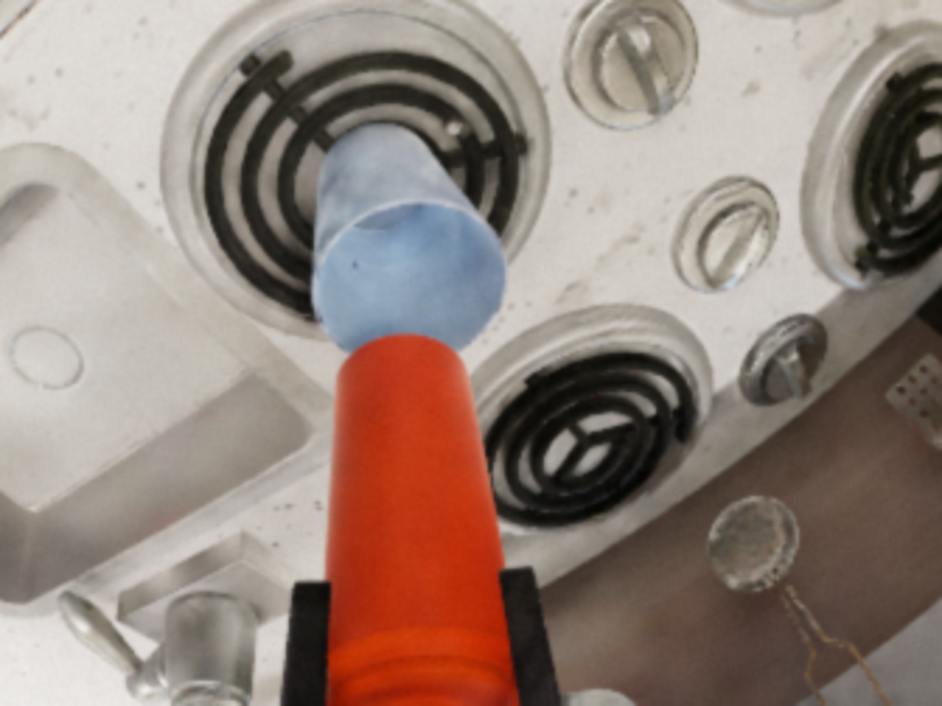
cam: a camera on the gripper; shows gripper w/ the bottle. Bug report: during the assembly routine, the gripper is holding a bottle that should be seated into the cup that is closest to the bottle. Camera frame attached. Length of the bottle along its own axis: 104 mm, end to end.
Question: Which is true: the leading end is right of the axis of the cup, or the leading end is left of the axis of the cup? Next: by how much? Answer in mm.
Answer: left, 9.0 mm
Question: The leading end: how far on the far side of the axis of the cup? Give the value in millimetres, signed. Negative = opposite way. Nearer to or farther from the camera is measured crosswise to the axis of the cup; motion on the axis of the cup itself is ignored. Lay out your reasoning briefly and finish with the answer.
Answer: Leading end at (402, 384), cup at (412, 289)
Gap along the axis ≈ 7.7 mm
Pushed straight in, it lands at (397, 366)
Its miss has a component of 69.2 px farther from the camera
Scale that way ≈ 3.24 px/mm
Offset = 69.2 / 3.24 = 21.4 mm
Answer: +21.4
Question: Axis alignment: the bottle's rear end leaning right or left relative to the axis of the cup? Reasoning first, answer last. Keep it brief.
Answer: Leading end at (402, 384)
50 mm back along its center line: (412, 542)
If it were straight, that would be at (444, 539)
The difference has a component of 30.7 px left
At about 5.15 px/mm, that's 30.7 / 5.15 = 6.0 mm
Its rear end leans asin(6.0 / 50) = 7° that way, so its leading end points right
Answer: left
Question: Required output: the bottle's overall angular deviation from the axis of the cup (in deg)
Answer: 7°
